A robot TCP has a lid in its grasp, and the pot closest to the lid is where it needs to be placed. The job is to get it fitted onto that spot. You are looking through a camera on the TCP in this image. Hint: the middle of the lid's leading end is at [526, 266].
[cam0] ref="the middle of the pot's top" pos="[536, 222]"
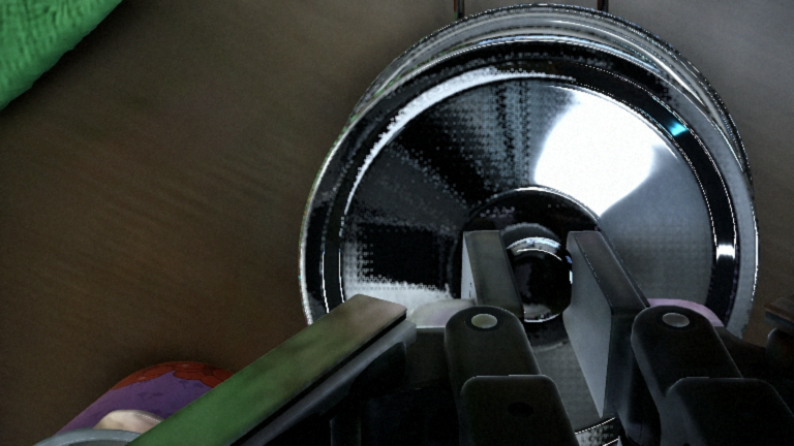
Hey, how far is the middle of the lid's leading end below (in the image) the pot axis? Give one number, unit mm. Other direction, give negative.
8
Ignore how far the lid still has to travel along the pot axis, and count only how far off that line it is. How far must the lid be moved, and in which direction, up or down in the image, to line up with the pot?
8 mm up
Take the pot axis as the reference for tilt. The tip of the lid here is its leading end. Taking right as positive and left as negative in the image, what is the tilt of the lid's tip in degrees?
-2°
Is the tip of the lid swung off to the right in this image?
No.
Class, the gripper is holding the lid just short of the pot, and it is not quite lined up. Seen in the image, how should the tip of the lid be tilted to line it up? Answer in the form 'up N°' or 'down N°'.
down 4°
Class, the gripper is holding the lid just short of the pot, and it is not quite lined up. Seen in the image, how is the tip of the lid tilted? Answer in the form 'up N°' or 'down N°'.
up 4°
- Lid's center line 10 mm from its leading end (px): [534, 278]
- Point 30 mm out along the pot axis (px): [555, 242]
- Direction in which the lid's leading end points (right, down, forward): [0.00, -0.20, 0.98]
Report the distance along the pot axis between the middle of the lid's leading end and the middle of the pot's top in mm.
Can't tell exactly when looking along the axis: probably 8 to 28 mm. A look from the side would settle it.
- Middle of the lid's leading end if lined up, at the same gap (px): [544, 230]
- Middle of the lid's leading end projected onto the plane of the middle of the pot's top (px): [520, 256]
